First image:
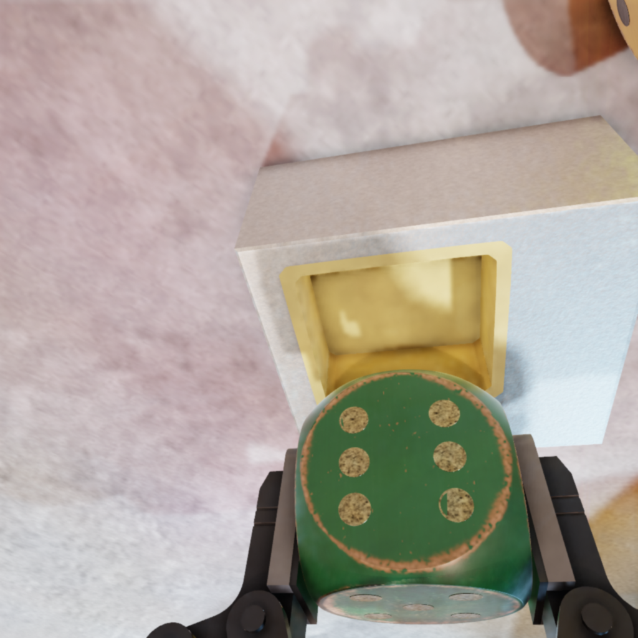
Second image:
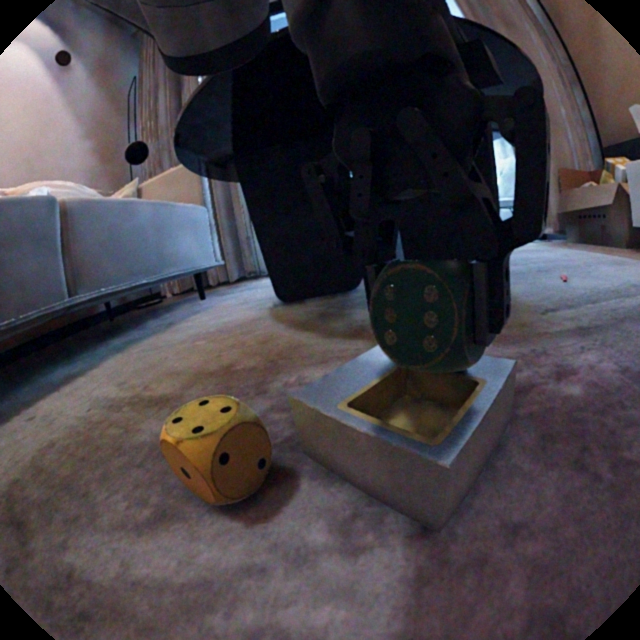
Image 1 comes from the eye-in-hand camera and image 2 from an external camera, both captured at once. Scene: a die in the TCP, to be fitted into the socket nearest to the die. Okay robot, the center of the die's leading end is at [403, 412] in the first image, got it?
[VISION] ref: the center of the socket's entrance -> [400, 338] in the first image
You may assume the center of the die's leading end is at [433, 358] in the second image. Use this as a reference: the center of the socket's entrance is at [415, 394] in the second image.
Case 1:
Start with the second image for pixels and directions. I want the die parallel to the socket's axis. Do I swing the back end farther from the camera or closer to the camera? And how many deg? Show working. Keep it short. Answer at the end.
Leading end at [433, 358]
30 mm back along its center line: [434, 300]
If it were straight, that would be at [429, 302]
The difference has a component of 2.1 px farther from the camera
At about 0.49 px/mm, that's 2.1 / 0.49 = 4.3 mm
Its back end leans asin(4.3 / 30) = 8° that way, so its leading end points closer to the camera
Answer: 8 deg closer
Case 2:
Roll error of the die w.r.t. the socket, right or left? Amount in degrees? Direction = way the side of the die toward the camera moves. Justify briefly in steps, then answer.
Across its leading end, its midline runs from [395, 351] to [476, 366]
Matched to the socket, that would run from [396, 351] to [475, 366]
So it's rolled about 1° right
Answer: 1 deg right
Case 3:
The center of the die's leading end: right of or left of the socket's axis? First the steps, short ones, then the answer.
Leading end at [433, 358], socket at [415, 394]
Gap along the axis ≈ 12.9 mm
Pushed straight in, it lands at [433, 380]
Its miss has a component of 18.9 px right
Scale that way ≈ 1.9 px/mm
Offset = 18.9 / 1.9 = 9.9 mm
Answer: Right
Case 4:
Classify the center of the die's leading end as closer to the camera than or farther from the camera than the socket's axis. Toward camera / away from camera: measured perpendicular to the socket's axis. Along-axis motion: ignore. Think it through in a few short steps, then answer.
The second image: leading end at [433, 358], socket at [415, 394]
The first image: leading end at [403, 412], socket at [400, 338]
Let g be the gap along the axis, d the offset away from the second image's camera, and s the offset to the right in the second image
s ≈ 9.9 mm
In the second image it looks 18.0 mm out along the axis: 0.85 g + 0.53 d - 0.02 s = 18.0
In the first image it looks -0.9 mm across the axis (right is positive): 0.54 d - 0.84 s = -0.9
Solving: g = 12.8 mm, d = 13.7 mm
Answer: Farther
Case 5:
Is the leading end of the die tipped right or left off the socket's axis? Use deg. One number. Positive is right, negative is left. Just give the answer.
-5
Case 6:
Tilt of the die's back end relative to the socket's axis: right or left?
Right
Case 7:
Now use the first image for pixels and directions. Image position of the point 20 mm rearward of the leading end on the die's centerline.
[408, 481]
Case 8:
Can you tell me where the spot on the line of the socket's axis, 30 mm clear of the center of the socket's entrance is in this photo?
[407, 425]
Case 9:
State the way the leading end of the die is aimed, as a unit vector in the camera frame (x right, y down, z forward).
[0.03, -0.78, 0.62]
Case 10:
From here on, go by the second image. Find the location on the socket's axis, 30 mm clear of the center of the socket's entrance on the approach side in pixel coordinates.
[412, 338]
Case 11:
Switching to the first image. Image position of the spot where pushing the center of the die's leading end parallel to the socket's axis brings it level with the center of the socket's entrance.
[400, 379]
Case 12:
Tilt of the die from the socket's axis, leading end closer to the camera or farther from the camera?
Closer
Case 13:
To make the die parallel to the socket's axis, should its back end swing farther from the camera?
No
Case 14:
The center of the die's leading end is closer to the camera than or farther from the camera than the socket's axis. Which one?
Farther
